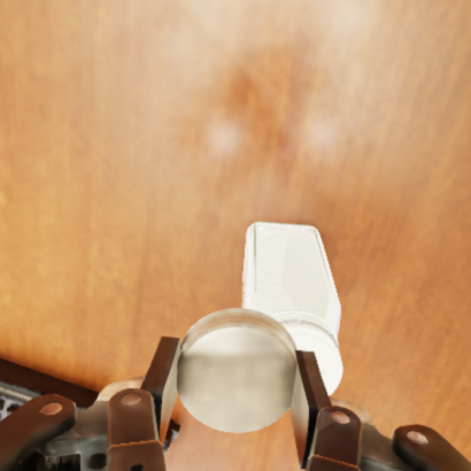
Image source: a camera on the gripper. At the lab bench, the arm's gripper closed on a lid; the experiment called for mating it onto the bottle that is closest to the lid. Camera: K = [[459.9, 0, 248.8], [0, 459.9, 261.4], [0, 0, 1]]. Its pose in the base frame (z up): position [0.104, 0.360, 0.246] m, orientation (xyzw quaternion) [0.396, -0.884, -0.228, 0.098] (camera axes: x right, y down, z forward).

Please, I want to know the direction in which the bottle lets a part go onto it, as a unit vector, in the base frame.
[0.00, 0.00, -1.00]
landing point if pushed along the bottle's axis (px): [239, 345]
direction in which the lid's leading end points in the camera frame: [0.00, -0.28, 0.96]
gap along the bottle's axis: 10.7 mm
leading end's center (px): [238, 363]
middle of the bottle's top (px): [293, 374]
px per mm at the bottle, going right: 2.5
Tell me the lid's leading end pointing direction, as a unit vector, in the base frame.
[-0.15, 0.15, -0.98]
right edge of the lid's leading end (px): [299, 361]
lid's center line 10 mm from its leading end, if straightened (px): [237, 383]
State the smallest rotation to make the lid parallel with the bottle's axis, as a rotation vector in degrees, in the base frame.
[-8, -9, 0]
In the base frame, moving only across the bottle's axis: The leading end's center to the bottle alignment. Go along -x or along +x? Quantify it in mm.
-x, 25.5 mm
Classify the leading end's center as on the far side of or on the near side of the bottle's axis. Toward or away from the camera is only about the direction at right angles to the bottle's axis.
near side
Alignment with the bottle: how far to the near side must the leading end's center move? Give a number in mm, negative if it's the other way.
-15.6
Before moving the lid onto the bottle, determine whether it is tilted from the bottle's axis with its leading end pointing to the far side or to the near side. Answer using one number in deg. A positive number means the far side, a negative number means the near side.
12
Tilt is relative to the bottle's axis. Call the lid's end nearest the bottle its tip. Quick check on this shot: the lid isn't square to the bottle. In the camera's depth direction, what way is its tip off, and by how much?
Away from the camera, 12°
